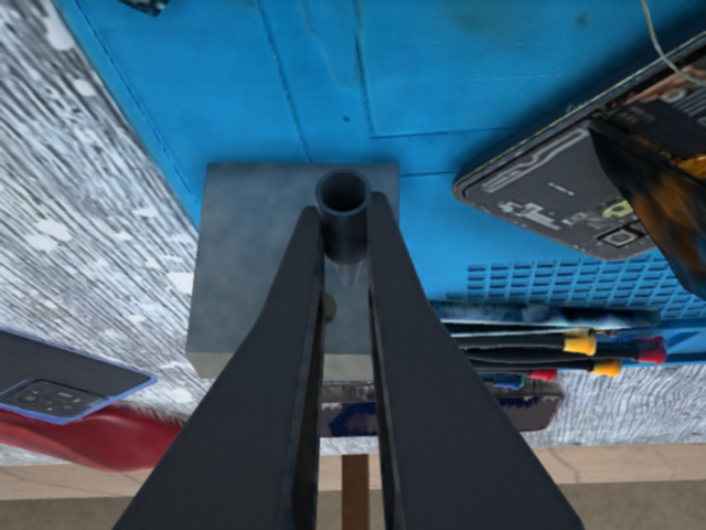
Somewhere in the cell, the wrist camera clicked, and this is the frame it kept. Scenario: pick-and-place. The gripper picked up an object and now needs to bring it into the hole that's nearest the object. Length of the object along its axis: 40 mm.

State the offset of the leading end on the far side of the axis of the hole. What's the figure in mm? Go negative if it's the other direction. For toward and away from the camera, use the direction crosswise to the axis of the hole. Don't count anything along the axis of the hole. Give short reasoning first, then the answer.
Leading end at [349, 282], hole at [317, 308]
Gap along the axis ≈ 24.2 mm
Pushed straight in, it lands at [351, 321]
Its miss has a component of 17.0 px to the near side
Scale that way ≈ 3.68 px/mm
Offset = 17.0 / 3.68 = 4.6 mm
Answer: -4.6

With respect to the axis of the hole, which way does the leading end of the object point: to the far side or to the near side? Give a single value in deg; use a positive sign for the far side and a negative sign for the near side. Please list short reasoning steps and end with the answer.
If it were straight, the object would be seen about 24° from end-on
It's seen about 24° from end-on
Its rear end leans 24 - 24 = 0°
Answer: 0

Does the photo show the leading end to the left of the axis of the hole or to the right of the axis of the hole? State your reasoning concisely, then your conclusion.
Leading end at [349, 282], hole at [317, 308]
Gap along the axis ≈ 24.2 mm
Pushed straight in, it lands at [351, 321]
Its miss has a component of 32.1 px right
Scale that way ≈ 3.96 px/mm
Offset = 32.1 / 3.96 = 8.1 mm
Answer: right

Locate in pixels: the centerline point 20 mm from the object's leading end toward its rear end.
[347, 241]

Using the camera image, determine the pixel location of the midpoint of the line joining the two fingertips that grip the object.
[344, 218]

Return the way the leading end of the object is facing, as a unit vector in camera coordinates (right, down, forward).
[0.01, 0.43, 0.90]
